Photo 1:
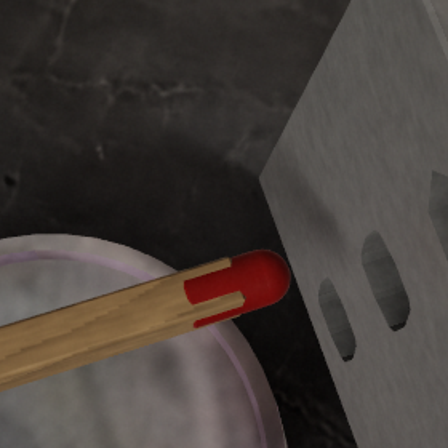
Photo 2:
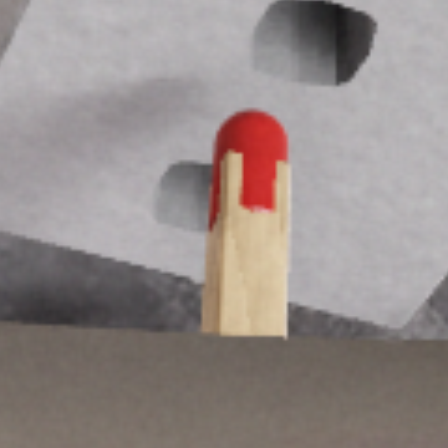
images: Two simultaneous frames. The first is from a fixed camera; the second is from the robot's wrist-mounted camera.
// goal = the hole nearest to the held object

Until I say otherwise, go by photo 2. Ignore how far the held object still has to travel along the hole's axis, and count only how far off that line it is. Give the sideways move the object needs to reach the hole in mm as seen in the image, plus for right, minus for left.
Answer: +5.9 mm

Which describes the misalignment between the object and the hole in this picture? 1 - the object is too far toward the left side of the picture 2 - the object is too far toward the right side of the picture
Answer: 1

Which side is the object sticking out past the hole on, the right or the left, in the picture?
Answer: left
